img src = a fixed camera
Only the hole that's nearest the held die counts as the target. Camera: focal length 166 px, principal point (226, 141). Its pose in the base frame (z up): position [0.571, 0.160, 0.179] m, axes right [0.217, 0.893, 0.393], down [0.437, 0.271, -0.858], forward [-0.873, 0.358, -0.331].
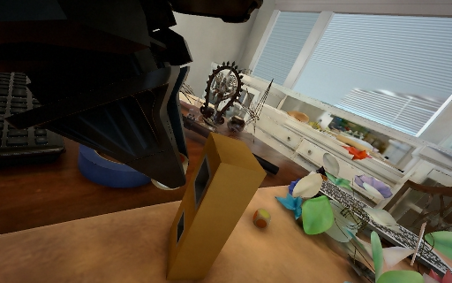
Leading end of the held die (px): (184, 173)
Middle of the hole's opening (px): (201, 179)
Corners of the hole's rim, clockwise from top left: (205, 156), (209, 176), (196, 205), (194, 182)
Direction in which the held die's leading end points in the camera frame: [0.92, 0.29, 0.27]
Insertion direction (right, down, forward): [0.89, 0.27, 0.36]
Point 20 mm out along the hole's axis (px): (175, 174)
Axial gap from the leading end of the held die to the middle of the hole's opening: 14.1 mm
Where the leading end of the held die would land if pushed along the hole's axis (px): (202, 176)
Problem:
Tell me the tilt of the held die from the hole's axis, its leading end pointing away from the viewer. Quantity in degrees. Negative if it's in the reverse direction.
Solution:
-5
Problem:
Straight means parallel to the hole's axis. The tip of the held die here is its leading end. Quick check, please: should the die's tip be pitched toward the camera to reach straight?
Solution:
No
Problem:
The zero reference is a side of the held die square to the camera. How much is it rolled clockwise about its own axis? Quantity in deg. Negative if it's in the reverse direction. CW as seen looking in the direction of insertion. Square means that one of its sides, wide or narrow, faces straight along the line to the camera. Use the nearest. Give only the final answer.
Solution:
35
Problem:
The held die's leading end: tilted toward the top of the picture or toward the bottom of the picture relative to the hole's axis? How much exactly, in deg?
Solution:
2 degrees down
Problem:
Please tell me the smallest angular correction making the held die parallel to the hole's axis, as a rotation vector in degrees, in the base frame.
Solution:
[-2, 0, 5]
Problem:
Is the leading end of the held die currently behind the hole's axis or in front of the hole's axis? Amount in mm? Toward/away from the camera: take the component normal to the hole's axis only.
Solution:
Hard to tell from this view: somewhere between 9.0 mm in front and 3.0 mm behind. A closer look or another angle would help.
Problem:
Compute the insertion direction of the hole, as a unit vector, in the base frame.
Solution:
[0.00, 1.00, 0.00]
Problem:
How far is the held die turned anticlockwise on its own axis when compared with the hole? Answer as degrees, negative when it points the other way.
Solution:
0
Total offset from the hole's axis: 2.8 mm
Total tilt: 5 degrees
